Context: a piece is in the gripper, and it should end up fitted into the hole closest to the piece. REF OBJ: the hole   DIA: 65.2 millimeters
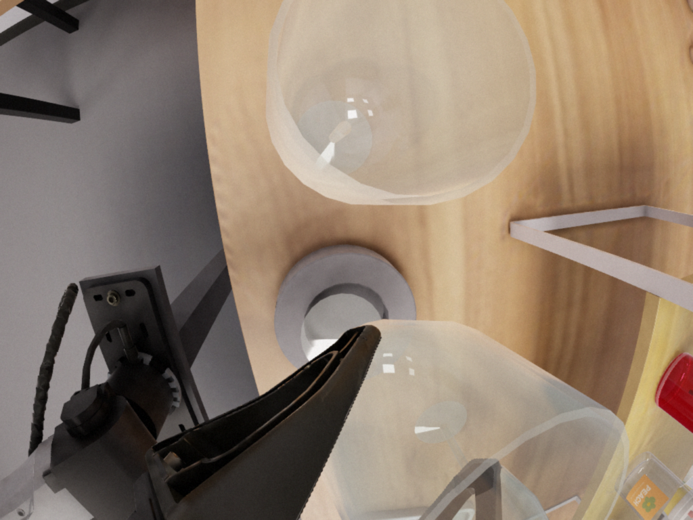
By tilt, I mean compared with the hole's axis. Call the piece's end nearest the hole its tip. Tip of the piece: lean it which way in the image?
Right

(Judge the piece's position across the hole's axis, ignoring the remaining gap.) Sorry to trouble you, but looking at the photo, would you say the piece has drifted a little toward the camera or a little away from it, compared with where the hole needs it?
toward

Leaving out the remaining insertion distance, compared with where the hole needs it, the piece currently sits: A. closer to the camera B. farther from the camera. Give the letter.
A

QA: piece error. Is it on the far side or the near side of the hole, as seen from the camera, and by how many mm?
Near side, 2.2 mm

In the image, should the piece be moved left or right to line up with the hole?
Right

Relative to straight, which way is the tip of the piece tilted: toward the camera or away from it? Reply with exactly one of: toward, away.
away
